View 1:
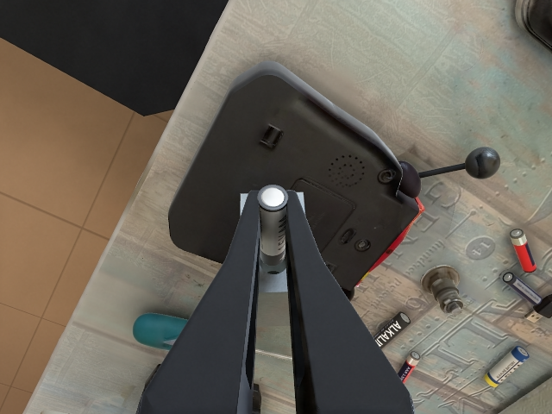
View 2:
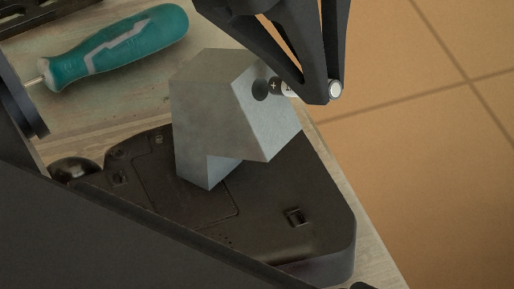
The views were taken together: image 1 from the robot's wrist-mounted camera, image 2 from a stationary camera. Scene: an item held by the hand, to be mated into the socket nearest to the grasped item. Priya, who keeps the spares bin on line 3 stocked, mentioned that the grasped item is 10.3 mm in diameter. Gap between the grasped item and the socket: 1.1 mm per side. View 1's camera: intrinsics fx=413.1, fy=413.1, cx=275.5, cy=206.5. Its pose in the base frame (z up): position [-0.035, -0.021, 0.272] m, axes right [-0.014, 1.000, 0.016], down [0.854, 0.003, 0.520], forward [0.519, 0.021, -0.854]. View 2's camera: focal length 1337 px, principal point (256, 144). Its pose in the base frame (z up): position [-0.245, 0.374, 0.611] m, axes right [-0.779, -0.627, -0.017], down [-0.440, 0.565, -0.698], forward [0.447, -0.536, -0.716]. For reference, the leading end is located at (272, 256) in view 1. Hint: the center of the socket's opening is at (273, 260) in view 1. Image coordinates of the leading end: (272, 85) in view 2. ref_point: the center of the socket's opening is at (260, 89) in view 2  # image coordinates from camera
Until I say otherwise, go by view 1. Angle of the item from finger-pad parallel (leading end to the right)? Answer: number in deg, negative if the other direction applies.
0

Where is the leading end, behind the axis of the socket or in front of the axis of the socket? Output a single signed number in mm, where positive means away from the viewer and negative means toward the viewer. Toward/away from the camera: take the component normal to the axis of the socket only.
-2.5

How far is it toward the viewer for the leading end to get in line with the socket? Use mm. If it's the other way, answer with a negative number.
-2.5

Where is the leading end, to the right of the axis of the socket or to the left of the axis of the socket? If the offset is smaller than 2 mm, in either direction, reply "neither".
neither

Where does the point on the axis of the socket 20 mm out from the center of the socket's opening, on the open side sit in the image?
(274, 239)

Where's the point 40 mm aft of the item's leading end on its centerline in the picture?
(272, 203)

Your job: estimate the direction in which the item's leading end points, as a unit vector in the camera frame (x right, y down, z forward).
[-0.01, 0.54, 0.84]

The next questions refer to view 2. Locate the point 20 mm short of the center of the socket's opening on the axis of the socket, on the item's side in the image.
(287, 91)

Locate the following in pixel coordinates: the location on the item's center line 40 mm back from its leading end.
(329, 89)

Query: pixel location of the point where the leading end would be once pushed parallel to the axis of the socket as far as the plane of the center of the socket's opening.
(259, 84)

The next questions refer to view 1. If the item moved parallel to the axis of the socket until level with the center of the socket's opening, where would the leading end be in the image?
(272, 266)

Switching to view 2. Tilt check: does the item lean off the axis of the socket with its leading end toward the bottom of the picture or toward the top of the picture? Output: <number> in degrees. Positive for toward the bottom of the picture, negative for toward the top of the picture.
0
